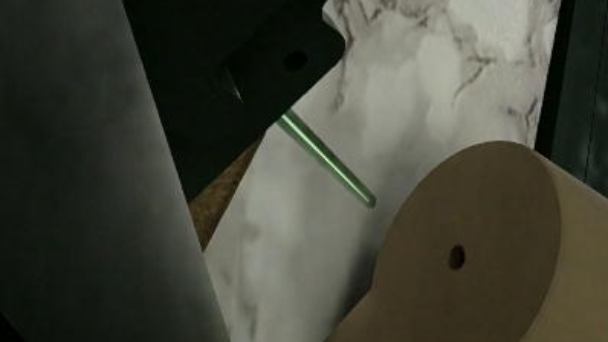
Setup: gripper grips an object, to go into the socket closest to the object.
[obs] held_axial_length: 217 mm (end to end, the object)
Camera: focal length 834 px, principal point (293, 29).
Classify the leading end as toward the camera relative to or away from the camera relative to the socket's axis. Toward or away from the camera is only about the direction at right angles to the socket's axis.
Away
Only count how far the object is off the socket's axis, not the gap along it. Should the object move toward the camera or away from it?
toward
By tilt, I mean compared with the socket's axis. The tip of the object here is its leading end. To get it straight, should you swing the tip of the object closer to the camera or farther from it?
farther
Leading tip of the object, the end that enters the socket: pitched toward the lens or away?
Toward the lens
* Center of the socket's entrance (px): (456, 257)
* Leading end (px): (374, 205)
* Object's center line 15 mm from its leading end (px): (314, 150)
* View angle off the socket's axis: 52 degrees
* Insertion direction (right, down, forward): [0.78, 0.50, 0.36]
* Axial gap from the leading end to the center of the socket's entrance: 15.2 mm
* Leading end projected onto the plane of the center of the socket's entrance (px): (436, 240)
